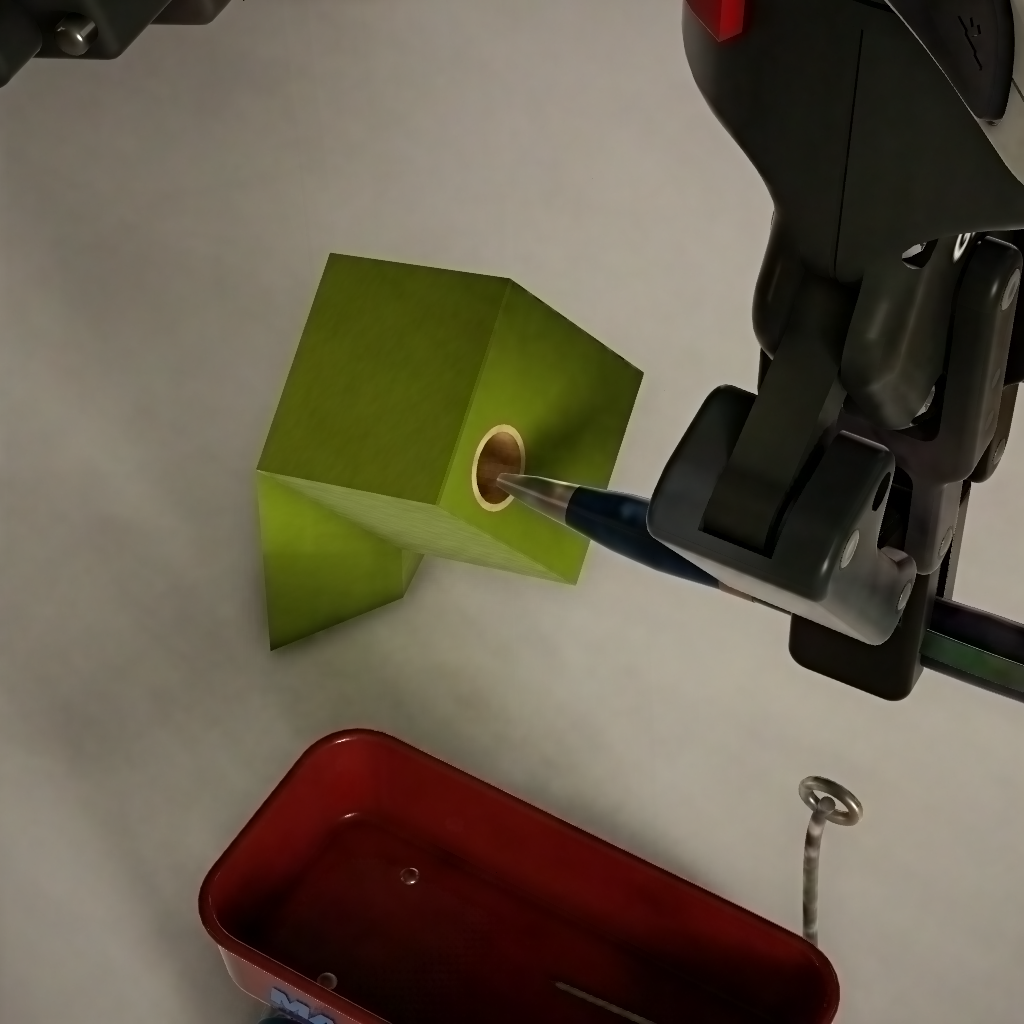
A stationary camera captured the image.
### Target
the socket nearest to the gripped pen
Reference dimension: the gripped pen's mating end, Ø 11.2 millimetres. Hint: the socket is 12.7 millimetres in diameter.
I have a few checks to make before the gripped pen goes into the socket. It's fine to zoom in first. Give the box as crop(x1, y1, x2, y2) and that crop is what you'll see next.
crop(390, 300, 660, 570)
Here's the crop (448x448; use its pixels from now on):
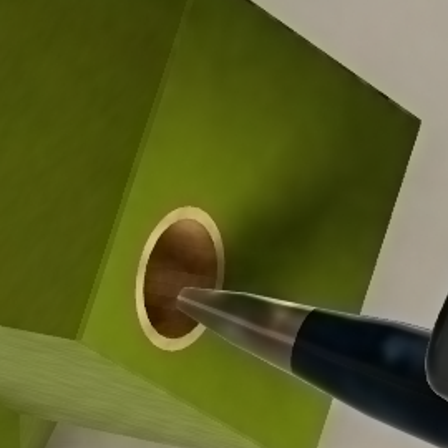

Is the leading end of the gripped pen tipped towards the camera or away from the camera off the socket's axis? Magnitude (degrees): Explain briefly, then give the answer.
If it were straight, the gripped pen would be seen about 54° from end-on
It's seen about 67° from end-on
Its tail end leans 67 - 54 = 13° away from the camera, so its leading end points towards the camera
Answer: Towards, 13°

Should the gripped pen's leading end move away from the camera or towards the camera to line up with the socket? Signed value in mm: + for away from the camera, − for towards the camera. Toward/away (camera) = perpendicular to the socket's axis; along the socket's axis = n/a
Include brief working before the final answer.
Leading end at [181, 297], socket at [180, 278]
Gap along the axis ≈ 1.8 mm
Pushed straight in, it lands at [168, 295]
Its miss has a component of 9.3 px towards the camera
Scale that way ≈ 5.64 px/mm
Offset = 9.3 / 5.64 = 1.6 mm
Answer: 1.6

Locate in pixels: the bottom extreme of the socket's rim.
[169, 338]

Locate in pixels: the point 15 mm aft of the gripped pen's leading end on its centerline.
[308, 342]

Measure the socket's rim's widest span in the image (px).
122 px

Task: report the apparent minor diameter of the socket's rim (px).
72 px

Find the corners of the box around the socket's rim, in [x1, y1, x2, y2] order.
[143, 218, 217, 338]

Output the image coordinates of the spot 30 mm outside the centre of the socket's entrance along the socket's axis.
[414, 322]

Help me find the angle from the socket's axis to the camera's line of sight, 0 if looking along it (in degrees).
54°

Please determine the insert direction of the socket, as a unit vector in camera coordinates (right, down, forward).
[-0.80, -0.16, 0.59]

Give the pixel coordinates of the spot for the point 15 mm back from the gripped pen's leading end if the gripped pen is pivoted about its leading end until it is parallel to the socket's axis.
[297, 319]
